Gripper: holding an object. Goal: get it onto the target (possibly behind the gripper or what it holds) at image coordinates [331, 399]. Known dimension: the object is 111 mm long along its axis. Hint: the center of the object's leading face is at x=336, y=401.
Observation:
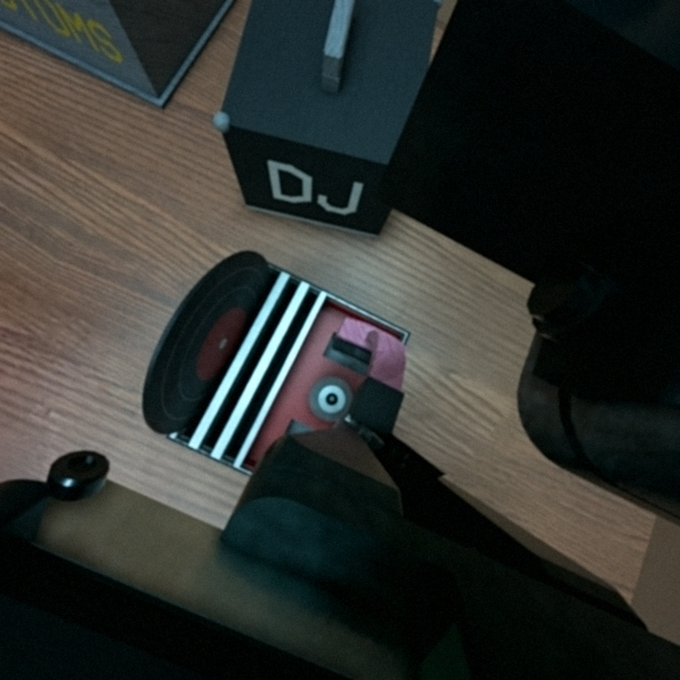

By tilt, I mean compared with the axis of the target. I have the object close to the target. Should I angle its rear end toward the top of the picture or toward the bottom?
Top
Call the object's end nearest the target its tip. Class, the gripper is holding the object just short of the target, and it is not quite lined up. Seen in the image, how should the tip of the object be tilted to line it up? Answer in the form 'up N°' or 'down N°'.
down 5.3°
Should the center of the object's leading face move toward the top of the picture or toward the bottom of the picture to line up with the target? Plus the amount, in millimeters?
0 mm
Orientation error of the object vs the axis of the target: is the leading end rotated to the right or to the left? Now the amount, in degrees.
1.3° right
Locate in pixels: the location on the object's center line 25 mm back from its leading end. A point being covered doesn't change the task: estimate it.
x=339, y=408
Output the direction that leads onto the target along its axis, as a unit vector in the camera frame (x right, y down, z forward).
[-0.11, 0.13, 0.98]
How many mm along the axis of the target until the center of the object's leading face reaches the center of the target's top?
Hard to tell from nearly end-on: probably 21 to 48 mm. A look from the side would help.
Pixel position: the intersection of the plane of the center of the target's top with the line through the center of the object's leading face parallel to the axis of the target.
x=331, y=398
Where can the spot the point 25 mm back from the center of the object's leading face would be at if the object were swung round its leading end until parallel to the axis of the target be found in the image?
x=340, y=404
